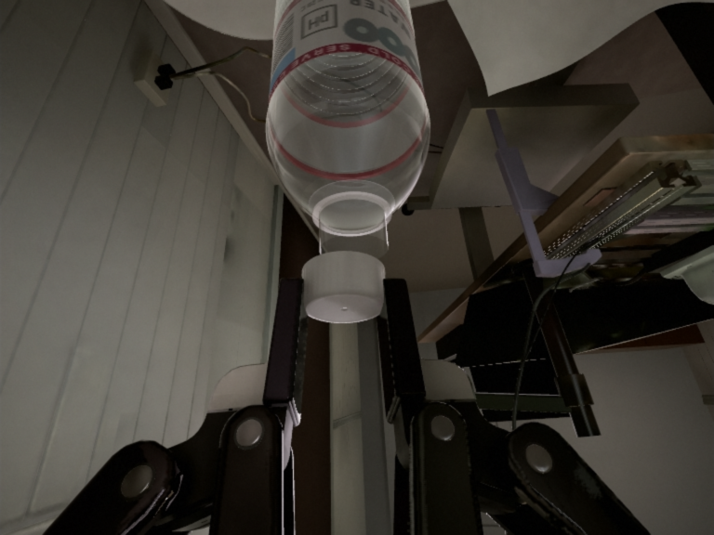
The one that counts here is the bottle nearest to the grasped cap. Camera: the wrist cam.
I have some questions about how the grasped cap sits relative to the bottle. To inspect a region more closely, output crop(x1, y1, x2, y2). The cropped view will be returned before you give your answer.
crop(210, 160, 400, 350)
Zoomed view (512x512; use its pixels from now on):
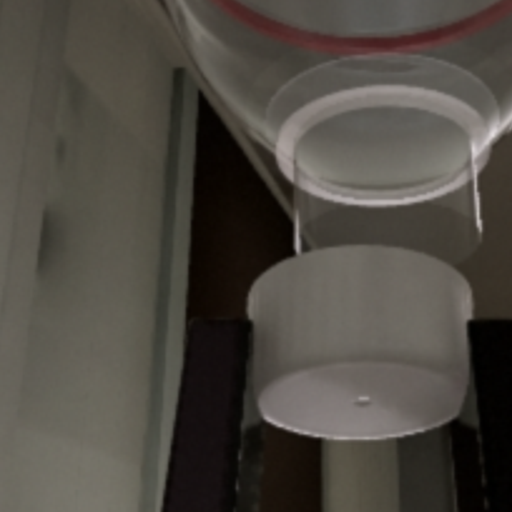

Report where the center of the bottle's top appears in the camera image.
(384, 158)

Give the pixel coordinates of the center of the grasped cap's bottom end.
(360, 305)

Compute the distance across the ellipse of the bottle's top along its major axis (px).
218 px

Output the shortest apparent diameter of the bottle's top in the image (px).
114 px

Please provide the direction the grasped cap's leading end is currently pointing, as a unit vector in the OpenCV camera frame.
[-0.04, -0.87, 0.50]

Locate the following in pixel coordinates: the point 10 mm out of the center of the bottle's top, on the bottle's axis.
(386, 224)

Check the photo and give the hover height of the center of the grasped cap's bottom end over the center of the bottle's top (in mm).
21.2 mm

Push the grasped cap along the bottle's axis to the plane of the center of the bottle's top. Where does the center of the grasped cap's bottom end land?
(356, 158)

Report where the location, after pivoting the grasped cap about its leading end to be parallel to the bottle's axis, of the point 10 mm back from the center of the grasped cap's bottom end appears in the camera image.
(363, 383)

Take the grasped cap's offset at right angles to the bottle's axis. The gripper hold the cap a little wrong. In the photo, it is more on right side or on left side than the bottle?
Left side

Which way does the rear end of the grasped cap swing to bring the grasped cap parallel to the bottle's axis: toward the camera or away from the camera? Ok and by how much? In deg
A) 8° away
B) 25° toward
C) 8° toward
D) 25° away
A

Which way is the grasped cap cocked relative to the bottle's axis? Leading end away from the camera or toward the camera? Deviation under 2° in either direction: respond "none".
Away
